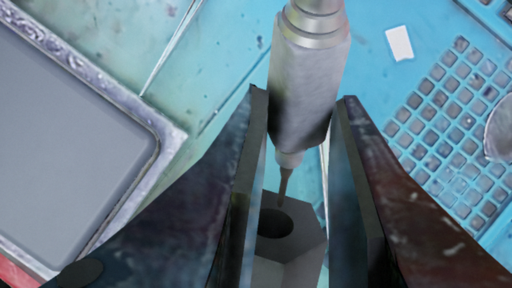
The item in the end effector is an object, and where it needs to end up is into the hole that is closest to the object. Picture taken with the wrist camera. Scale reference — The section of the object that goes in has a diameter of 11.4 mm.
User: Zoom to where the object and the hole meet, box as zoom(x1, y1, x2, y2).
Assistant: zoom(170, 20, 390, 240)
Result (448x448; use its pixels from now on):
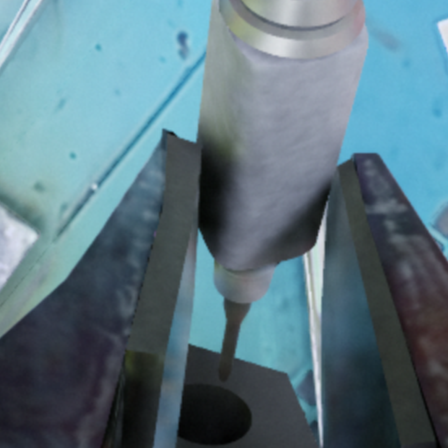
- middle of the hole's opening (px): [206, 413]
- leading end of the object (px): [223, 380]
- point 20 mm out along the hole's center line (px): [223, 305]
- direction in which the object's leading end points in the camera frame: [-0.06, 0.60, 0.80]
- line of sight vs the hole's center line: 50°
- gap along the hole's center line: 7.2 mm
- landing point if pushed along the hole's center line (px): [216, 417]
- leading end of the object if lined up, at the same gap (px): [212, 376]
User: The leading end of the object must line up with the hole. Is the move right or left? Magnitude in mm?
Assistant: 1.7 mm left
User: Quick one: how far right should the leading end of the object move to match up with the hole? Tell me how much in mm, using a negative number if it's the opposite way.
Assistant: -1.7
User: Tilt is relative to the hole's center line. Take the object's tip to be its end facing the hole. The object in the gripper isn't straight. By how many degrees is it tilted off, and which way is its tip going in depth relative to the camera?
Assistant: 21°, tip away from the camera
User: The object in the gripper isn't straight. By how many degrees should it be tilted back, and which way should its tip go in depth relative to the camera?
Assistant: 21°, tip toward the camera
